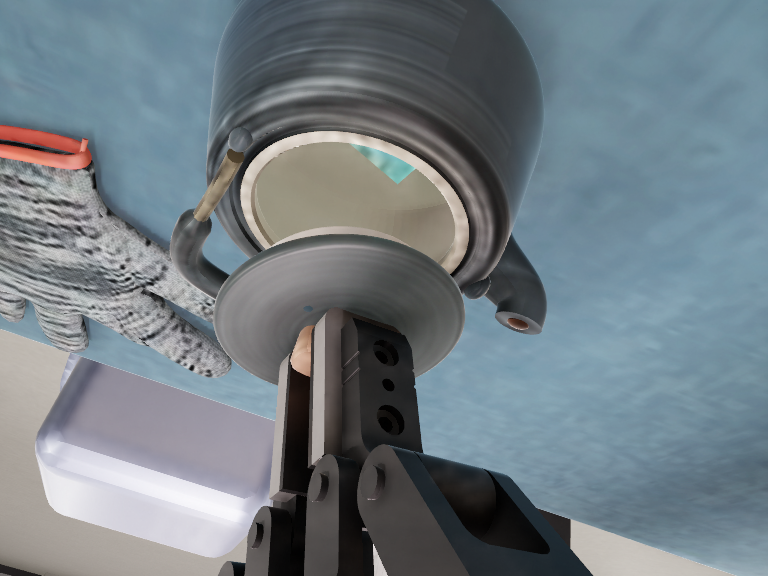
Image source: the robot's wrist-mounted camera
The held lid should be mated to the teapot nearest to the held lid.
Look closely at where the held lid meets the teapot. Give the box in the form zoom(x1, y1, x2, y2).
zoom(200, 0, 570, 370)
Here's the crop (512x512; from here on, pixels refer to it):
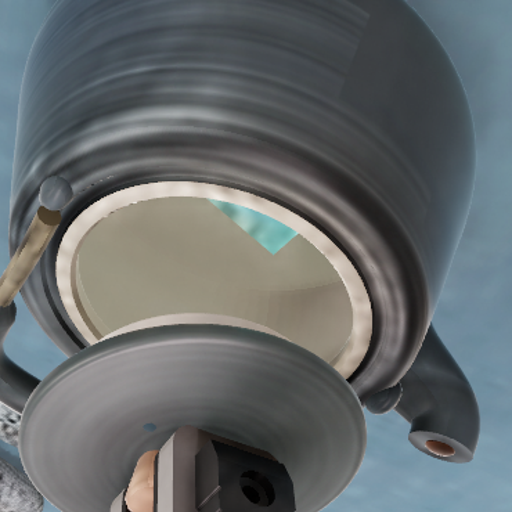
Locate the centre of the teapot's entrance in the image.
(211, 313)
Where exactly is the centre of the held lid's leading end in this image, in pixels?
(194, 404)
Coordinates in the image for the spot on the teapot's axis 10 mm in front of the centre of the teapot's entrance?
(199, 353)
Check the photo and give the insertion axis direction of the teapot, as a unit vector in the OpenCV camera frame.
[0.19, -0.78, 0.60]
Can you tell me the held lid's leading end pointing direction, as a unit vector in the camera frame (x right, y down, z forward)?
[-0.06, -0.76, 0.65]
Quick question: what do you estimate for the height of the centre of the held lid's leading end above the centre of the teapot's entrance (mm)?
12.8
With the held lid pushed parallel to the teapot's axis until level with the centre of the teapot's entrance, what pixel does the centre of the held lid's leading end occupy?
(209, 353)
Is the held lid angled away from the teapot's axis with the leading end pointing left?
yes
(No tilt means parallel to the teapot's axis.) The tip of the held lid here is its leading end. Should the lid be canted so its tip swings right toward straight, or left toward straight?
Right
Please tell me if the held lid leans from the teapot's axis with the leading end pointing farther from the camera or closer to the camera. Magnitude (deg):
6.3° farther
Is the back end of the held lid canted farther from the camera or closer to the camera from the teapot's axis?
closer
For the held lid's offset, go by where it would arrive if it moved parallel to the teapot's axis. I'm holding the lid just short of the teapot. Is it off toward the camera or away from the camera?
It's off away from the camera.
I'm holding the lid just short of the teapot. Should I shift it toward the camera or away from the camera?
I should shift it toward the camera.
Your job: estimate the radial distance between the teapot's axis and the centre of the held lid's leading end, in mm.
11.5
